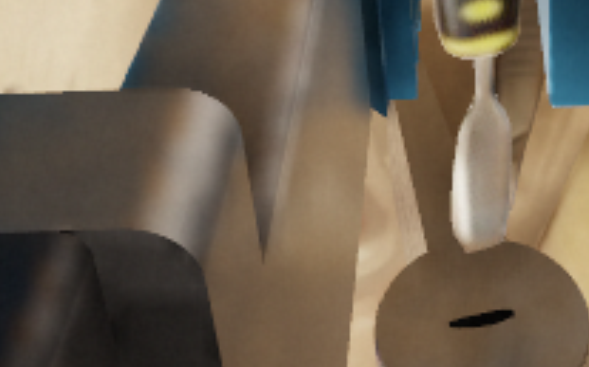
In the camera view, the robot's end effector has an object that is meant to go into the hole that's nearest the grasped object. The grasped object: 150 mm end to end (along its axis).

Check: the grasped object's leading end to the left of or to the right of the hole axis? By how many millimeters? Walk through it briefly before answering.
Leading end at [483, 247], hole at [482, 320]
Gap along the axis ≈ 8.0 mm
Pushed straight in, it lands at [485, 289]
Its miss has a component of 4.6 px to the right
Scale that way ≈ 7.25 px/mm
Offset = 4.6 / 7.25 = 0.6 mm
=> Right, 0.6 mm
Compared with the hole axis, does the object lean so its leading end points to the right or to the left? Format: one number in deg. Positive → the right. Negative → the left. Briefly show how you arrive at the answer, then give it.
Leading end at [483, 247]
30 mm back along its center line: [476, 78]
If it were straight, that would be at [474, 71]
The difference has a component of 1.5 px to the right
At about 8.02 px/mm, that's 1.5 / 8.02 = 0.2 mm
Its rear end leans asin(0.2 / 30) = 0° that way
=> 0
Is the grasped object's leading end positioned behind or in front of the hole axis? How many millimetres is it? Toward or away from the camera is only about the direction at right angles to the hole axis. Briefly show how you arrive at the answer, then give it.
Leading end at [483, 247], hole at [482, 320]
Gap along the axis ≈ 8.0 mm
Pushed straight in, it lands at [485, 289]
Its miss has a component of 30.2 px away from the viewer
Scale that way ≈ 5.96 px/mm
Offset = 30.2 / 5.96 = 5.1 mm
=> Behind, 5.1 mm
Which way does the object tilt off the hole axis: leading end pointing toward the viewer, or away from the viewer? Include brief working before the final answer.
If it were straight, the object would be seen about 44° from end-on
It's seen about 41° from end-on
Its rear end leans 44 - 41 = 3° toward the viewer, so its leading end points away from the viewer
=> Away
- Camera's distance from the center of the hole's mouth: 16.7 cm
